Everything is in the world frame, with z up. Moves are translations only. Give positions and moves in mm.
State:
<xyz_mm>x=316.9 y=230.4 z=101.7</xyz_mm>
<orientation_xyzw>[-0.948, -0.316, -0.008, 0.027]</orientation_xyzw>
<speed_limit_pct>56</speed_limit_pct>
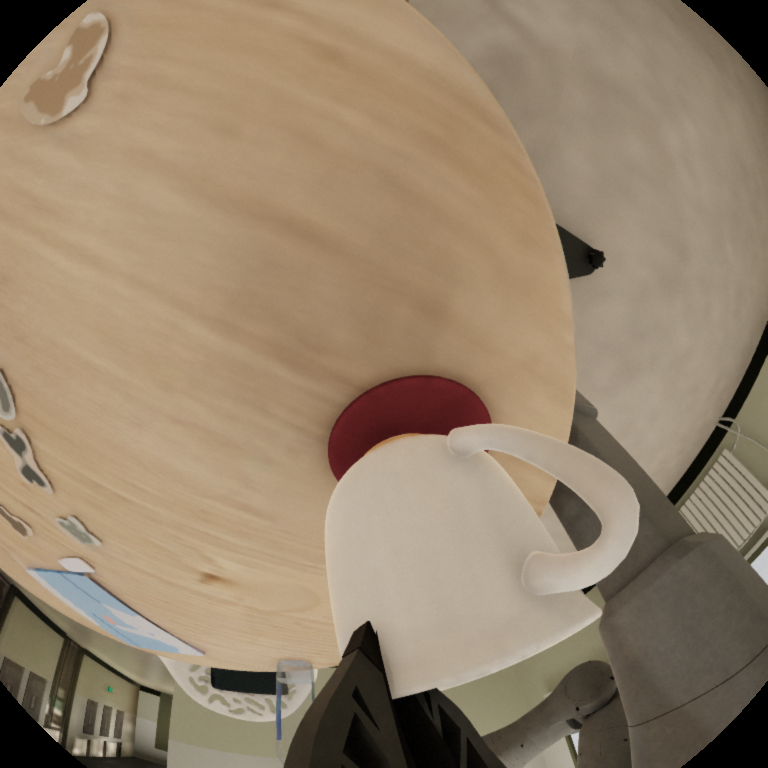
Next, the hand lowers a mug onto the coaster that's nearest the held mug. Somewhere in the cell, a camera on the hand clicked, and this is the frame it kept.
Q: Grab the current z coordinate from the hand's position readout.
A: 101.7
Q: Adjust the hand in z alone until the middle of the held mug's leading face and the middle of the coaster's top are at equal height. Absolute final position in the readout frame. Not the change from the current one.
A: x=316.9 y=230.4 z=84.7
